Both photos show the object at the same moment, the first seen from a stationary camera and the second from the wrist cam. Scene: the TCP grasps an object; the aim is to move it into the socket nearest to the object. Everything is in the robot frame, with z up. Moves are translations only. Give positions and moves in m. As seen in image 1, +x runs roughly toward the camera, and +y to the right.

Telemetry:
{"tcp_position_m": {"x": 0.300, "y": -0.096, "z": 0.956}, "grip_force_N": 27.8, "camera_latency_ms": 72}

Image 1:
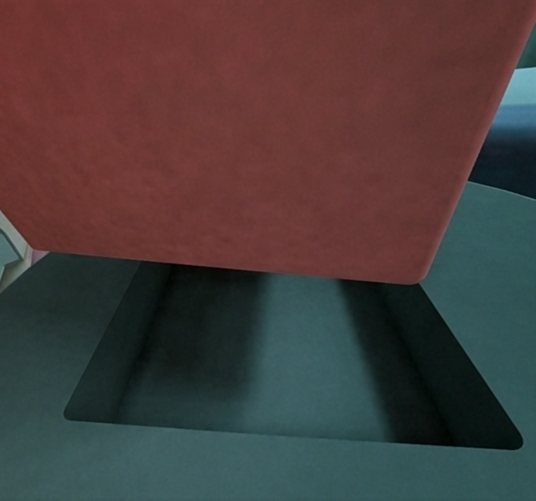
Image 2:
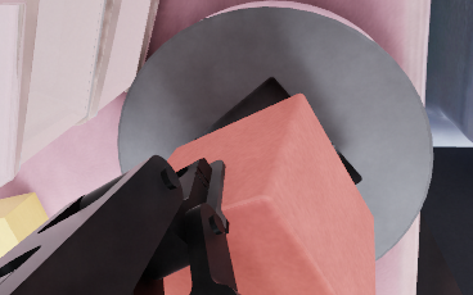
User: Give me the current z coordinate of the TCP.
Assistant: 0.956
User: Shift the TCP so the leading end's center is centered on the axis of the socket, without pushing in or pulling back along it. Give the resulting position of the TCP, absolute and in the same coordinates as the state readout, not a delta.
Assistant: {"x": 0.310, "y": -0.093, "z": 0.956}
